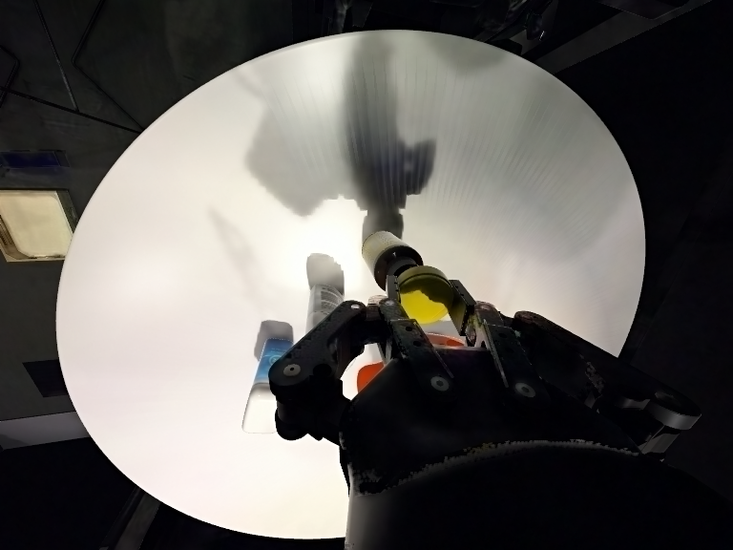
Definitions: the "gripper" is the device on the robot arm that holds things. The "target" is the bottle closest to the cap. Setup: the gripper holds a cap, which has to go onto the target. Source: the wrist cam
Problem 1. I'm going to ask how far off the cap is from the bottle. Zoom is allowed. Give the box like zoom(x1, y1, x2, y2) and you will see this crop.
zoom(360, 220, 470, 330)
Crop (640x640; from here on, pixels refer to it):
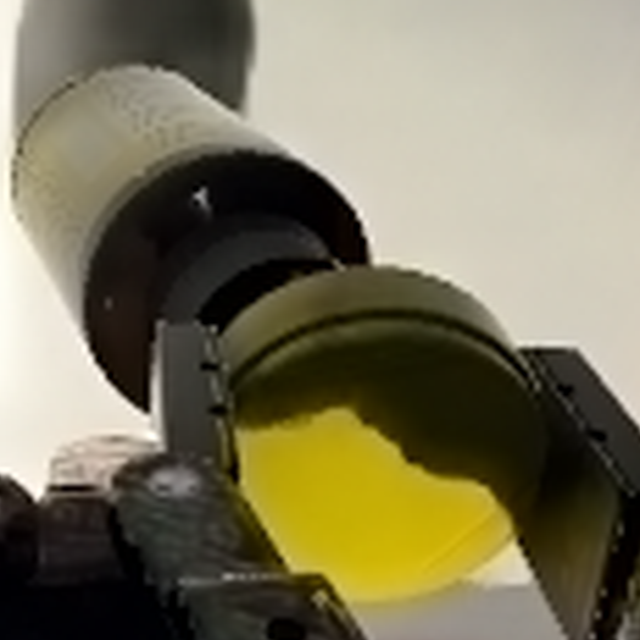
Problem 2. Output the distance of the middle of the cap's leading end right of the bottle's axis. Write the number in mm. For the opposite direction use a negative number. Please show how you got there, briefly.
Leading end at (356, 406), bottle at (283, 355)
Gap along the axis ≈ 34.2 mm
Pushed straight on, it lands at (264, 309)
Its miss has a component of 22.2 px left
Scale that way ≈ 6.52 px/mm
Offset = 22.2 / 6.52 = 3.4 mm
So: -3.4
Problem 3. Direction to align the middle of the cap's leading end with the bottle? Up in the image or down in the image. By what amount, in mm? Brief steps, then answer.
Leading end at (356, 406), bottle at (283, 355)
Gap along the axis ≈ 34.2 mm
Pushed straight on, it lands at (264, 309)
Its miss has a component of 47.9 px up in the image
Scale that way ≈ 6.27 px/mm
Offset = 47.9 / 6.27 = 7.6 mm
So: Down, 7.6 mm
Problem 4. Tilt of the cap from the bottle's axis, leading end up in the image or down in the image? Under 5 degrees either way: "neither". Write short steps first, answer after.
Leading end at (356, 406)
10 mm back along its center line: (369, 454)
If it were straight, that would be at (389, 441)
The difference has a component of 12.6 px down in the image
At about 7.68 px/mm, that's 12.6 / 7.68 = 1.6 mm
Its rear end leans asin(1.6 / 10) = 9° that way, so its leading end points up in the image
So: Up
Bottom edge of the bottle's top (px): (276, 450)
